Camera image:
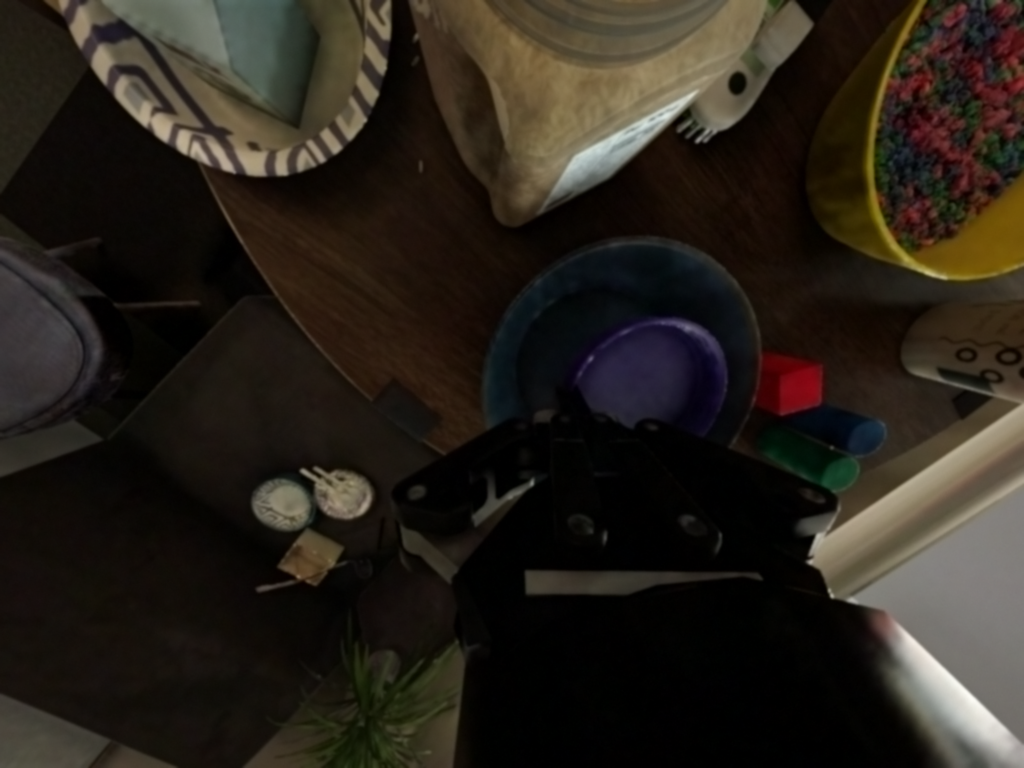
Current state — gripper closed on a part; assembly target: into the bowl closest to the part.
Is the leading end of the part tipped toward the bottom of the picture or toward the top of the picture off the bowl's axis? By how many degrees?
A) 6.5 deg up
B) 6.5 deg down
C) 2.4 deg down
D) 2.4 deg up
A
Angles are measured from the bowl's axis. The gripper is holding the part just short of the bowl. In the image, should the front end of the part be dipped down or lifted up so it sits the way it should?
down
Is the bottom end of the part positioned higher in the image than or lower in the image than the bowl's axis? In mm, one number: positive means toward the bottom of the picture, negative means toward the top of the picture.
-1.8
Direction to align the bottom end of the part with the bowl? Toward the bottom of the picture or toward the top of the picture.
Down
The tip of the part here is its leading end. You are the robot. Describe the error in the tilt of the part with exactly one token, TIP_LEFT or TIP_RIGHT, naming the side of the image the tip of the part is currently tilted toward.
TIP_LEFT
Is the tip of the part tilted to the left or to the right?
The tip is tilted to the left.
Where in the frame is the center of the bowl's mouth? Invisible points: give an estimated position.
x=622, y=392
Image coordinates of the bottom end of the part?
x=632, y=393
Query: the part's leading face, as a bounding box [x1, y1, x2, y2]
[558, 316, 702, 458]
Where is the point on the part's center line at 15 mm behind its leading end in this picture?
x=647, y=405
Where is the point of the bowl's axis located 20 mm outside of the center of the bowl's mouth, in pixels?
x=637, y=403
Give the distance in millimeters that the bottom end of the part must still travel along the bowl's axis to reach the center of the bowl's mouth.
9.1 mm
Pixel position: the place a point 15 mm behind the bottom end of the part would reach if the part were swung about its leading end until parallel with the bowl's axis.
x=644, y=402
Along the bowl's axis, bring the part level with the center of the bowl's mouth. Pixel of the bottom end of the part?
x=625, y=389
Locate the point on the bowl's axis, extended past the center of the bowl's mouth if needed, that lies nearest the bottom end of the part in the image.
x=628, y=396
